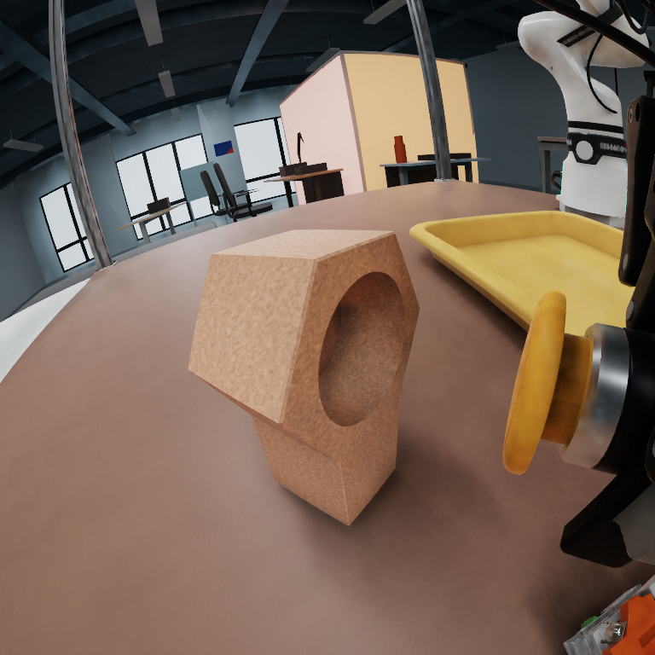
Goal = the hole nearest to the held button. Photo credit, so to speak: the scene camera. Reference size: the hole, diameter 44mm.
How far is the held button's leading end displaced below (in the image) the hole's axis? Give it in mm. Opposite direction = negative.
-2.6
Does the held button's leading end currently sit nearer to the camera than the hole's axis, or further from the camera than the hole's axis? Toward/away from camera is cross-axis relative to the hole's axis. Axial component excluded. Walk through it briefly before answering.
Leading end at [516, 377], hole at [370, 351]
Gap along the axis ≈ 40.0 mm
Pushed straight in, it lands at [364, 339]
Its miss has a component of 8.4 px nearer to the camera
Scale that way ≈ 1.8 px/mm
Offset = 8.4 / 1.8 = 4.7 mm
So: nearer
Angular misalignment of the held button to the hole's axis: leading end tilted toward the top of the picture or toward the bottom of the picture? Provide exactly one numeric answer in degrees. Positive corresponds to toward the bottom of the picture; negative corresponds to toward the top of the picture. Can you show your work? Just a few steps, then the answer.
Leading end at [516, 377]
30 mm back along its center line: [639, 405]
If it were straight, that would be at [638, 408]
The difference has a component of 2.8 px toward the top of the picture
At about 4.86 px/mm, that's 2.8 / 4.86 = 0.6 mm
Its rear end leans asin(0.6 / 30) = 1° that way, so its leading end points toward the bottom of the picture
So: 1
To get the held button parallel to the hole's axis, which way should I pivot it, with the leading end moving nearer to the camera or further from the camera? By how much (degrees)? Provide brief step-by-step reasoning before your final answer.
If it were straight, the held button would be seen about 88° from end-on
It's seen about 87° from end-on
Its rear end leans 88 - 87 = 1° nearer to the camera, so its leading end points further from the camera
So: nearer, 1 degree
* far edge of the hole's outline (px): [400, 358]
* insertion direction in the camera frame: [-0.78, -0.19, 0.60]
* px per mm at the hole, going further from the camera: 1.7
